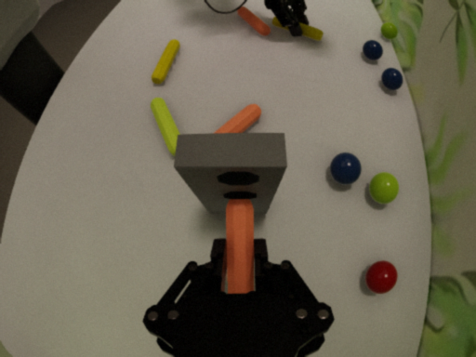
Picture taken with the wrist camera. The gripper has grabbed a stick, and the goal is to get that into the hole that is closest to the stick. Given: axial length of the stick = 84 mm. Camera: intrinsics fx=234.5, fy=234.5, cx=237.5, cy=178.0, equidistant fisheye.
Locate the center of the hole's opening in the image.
(240, 195)
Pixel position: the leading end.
(239, 199)
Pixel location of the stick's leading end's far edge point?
(239, 199)
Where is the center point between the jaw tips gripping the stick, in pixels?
(240, 245)
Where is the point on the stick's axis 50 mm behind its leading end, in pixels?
(240, 269)
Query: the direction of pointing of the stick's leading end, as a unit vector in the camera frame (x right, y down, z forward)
[-0.01, -1.00, 0.09]
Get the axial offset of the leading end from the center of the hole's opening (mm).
3 mm
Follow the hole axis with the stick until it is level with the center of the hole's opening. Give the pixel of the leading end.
(239, 195)
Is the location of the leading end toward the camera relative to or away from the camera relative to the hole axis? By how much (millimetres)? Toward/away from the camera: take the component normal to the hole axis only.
Unclear from this view: somewhere between 12 mm toward and 0 mm. I'd look again from closer, or from another side.
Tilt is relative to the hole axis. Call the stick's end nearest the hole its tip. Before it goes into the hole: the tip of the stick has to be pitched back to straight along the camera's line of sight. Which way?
Away from the lens
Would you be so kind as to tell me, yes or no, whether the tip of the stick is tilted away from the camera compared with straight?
No
